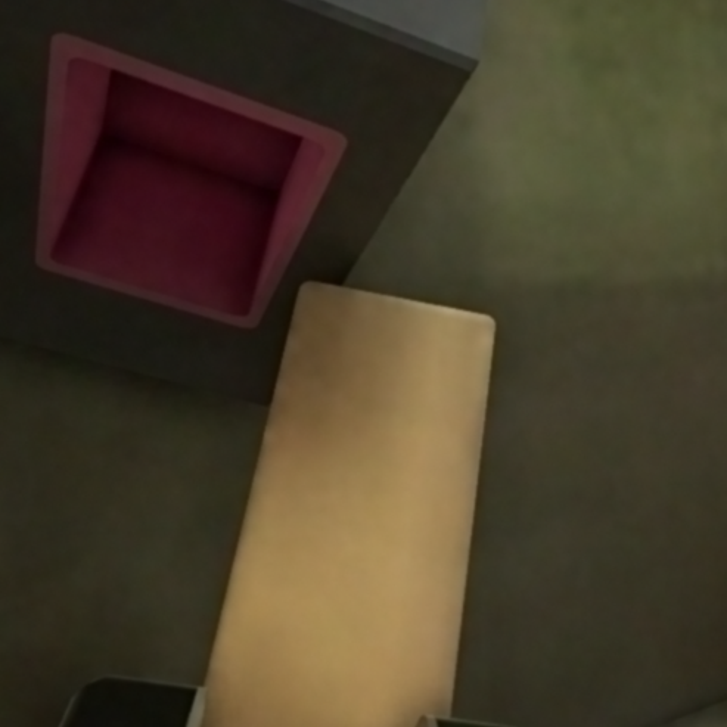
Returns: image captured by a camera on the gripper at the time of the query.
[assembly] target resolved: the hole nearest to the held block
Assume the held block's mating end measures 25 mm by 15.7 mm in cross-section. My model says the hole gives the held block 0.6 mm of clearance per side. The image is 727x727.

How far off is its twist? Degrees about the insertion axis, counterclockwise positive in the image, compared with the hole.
+11

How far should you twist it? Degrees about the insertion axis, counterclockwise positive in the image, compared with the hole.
-11

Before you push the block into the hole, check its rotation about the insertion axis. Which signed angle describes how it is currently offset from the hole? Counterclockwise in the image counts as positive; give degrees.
+11°

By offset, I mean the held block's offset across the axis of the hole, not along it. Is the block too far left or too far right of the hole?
right

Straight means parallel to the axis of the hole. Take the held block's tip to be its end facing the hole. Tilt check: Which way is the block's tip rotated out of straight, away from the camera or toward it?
The tip is rotated 2° toward the camera.

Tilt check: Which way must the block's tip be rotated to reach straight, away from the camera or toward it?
The tip must be rotated 2° away from the camera.

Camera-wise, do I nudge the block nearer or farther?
nearer
